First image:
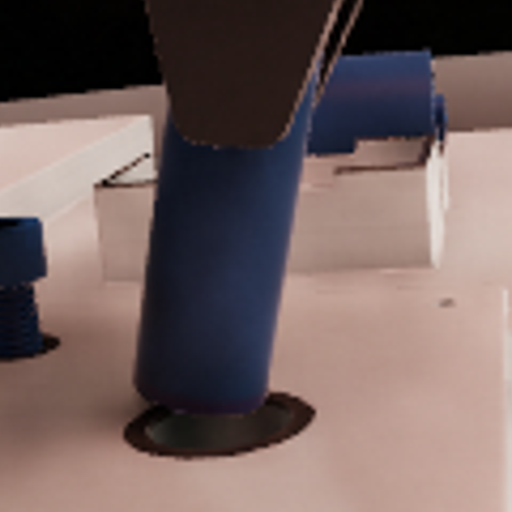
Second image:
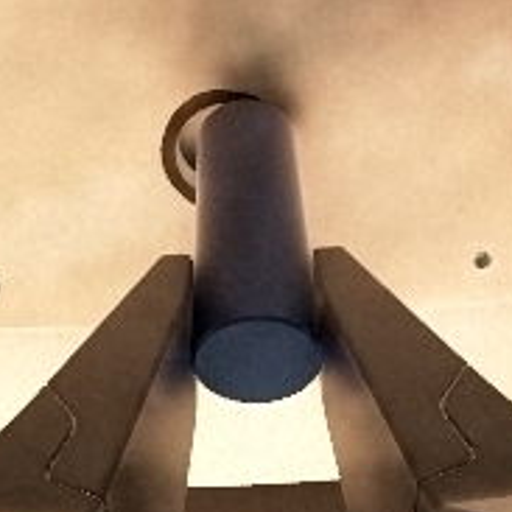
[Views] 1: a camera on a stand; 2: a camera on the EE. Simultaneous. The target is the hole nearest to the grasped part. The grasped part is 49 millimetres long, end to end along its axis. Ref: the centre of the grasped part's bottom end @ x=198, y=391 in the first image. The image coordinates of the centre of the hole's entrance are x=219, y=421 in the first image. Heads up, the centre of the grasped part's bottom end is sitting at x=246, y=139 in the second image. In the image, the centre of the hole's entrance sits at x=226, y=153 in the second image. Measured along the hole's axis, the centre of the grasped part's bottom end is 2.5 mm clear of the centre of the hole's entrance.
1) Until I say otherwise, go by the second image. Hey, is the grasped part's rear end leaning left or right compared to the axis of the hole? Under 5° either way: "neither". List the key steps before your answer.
Leading end at x=246, y=139
30 mm back along its center line: x=252, y=260
If it were straight, that would be at x=251, y=213
The difference has a component of 0.5 px right
At about 7.45 px/mm, that's 0.5 / 7.45 = 0.1 mm
Its rear end leans asin(0.1 / 30) = 0° that way
So: neither

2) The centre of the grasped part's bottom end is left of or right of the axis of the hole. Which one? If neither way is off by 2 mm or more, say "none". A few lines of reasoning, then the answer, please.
Leading end at x=246, y=139, hole at x=226, y=153
Gap along the axis ≈ 2.5 mm
Pushed straight in, it lands at x=246, y=134
Its miss has a component of 20.8 px right
Scale that way ≈ 5.96 px/mm
Offset = 20.8 / 5.96 = 3.5 mm
So: right

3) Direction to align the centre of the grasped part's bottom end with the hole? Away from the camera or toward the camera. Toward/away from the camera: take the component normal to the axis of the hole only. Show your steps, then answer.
The second image: leading end at x=246, y=139, hole at x=226, y=153
The first image: leading end at x=198, y=391, hole at x=219, y=421
Let g be the gap along the axis, d the offset away from the second image's camera, and s the offset to the right in the second image
s ≈ 3.5 mm
In the second image it looks -2.2 mm out along the axis: 0.34 g + 0.94 d - 0.03 s = -2.2
In the first image it looks 3.8 mm out along the axis: 0.94 g - 0.1 d + 0.33 s = 3.8
Solving: g = 2.5 mm, d = -3.1 mm
So: away

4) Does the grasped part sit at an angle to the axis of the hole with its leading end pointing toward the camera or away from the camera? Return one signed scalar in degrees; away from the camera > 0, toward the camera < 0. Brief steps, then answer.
If it were straight, the grasped part would be seen about 19° from end-on
It's seen about 33° from end-on
Its rear end leans 33 - 19 = 14° away from the camera, so its leading end points toward the camera
So: -14

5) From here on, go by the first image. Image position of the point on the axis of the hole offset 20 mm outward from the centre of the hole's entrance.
x=199, y=252

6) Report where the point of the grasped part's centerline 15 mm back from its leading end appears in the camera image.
x=215, y=270

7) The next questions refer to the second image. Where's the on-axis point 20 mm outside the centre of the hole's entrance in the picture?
x=225, y=199

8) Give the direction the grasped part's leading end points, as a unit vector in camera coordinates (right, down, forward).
[-0.02, -0.54, 0.84]

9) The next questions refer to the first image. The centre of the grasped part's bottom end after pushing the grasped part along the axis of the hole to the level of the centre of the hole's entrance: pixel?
x=201, y=411
